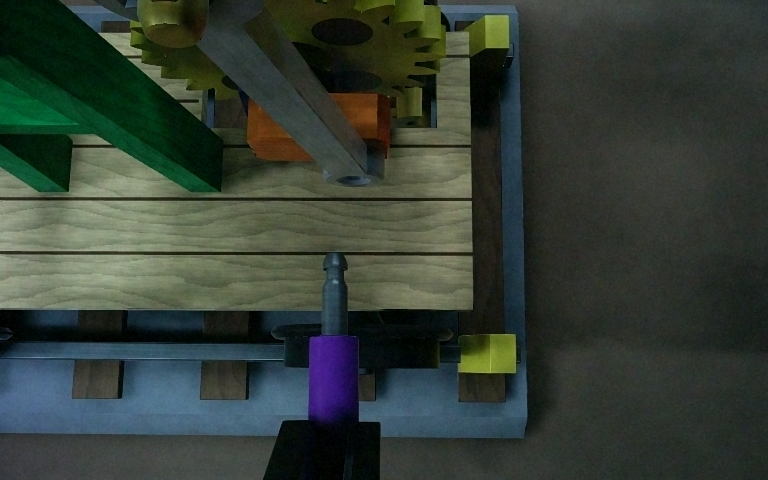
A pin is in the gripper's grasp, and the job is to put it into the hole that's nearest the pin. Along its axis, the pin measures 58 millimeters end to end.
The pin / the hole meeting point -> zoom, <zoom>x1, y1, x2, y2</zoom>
<zoom>180, 100, 460, 380</zoom>
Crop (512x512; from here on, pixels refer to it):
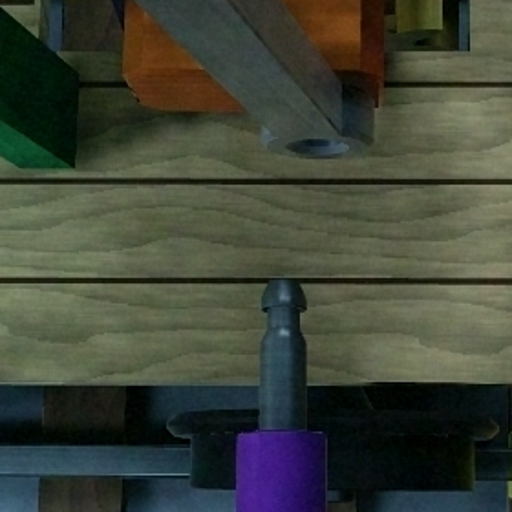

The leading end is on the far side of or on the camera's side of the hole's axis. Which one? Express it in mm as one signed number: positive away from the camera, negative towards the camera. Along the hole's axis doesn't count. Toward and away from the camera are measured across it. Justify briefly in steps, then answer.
Leading end at (283, 282), hole at (317, 146)
Gap along the axis ≈ 18.1 mm
Pushed straight in, it lands at (285, 145)
Its miss has a component of 0.5 px towards the camera
Scale that way ≈ 1.78 px/mm
Offset = 0.5 / 1.78 = 0.3 mm
Final answer: -0.3

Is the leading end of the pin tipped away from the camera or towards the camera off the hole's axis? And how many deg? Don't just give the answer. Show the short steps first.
If it were straight, the pin would be seen about 82° from end-on
It's seen about 77° from end-on
Its back end leans 82 - 77 = 5° towards the camera, so its leading end points away from the camera
Final answer: 5° away
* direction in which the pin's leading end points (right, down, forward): [-0.01, -0.97, 0.24]
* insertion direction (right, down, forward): [0.00, -0.99, 0.15]
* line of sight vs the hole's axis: 76°
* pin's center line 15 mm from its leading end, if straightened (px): (282, 398)
